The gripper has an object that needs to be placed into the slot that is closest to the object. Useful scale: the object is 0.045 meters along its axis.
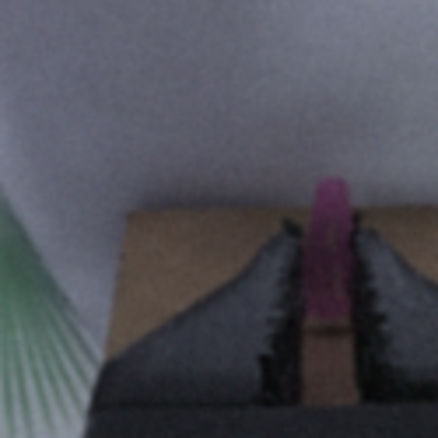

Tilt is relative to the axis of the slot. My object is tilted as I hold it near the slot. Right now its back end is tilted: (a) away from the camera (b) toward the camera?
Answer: b
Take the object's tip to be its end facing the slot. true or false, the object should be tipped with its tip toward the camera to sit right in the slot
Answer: true
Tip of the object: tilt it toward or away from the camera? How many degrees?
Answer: Toward, 10°
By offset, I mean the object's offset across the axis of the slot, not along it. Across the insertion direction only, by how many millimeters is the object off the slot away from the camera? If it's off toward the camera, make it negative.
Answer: -2.2 mm
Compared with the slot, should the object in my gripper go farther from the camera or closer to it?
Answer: It should go farther from the camera.
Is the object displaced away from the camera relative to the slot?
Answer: No
